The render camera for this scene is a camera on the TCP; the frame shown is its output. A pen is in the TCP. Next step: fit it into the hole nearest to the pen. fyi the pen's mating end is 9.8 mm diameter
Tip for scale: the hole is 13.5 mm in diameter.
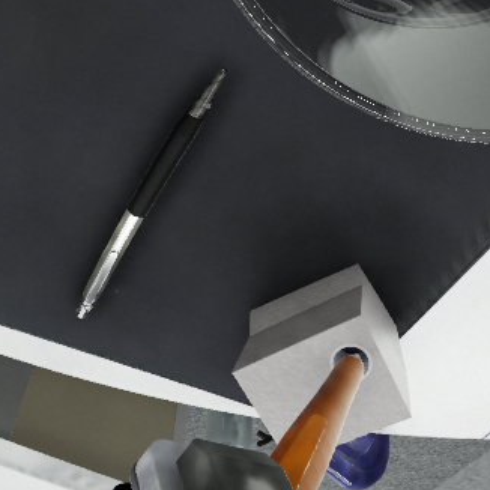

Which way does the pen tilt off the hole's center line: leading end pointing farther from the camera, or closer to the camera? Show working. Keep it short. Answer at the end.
Leading end at [356, 357]
50 mm back along its center line: [333, 399]
If it were straight, that would be at [352, 428]
The difference has a component of 25.9 px closer to the camera
At about 3.06 px/mm, that's 25.9 / 3.06 = 8.5 mm
Its rear end leans asin(8.5 / 50) = 10° that way, so its leading end points farther from the camera
Final answer: Farther

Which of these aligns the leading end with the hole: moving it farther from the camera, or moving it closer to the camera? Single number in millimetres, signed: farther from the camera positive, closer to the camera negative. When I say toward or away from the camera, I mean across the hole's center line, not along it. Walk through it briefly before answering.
Leading end at [356, 357], hole at [351, 363]
Gap along the axis ≈ 2.1 mm
Pushed straight in, it lands at [356, 354]
Its miss has a component of 9.2 px closer to the camera
Scale that way ≈ 2.47 px/mm
Offset = 9.2 / 2.47 = 3.7 mm
Final answer: 3.7

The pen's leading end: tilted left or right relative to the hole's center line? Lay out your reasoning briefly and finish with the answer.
Leading end at [356, 357]
50 mm back along its center line: [333, 399]
If it were straight, that would be at [352, 428]
The difference has a component of 20.7 px left
At about 3.52 px/mm, that's 20.7 / 3.52 = 5.9 mm
Its rear end leans asin(5.9 / 50) = 7° that way, so its leading end points right
Final answer: Right

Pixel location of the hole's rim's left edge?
[332, 362]

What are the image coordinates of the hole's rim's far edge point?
[349, 379]

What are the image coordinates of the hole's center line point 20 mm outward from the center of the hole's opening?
[348, 388]
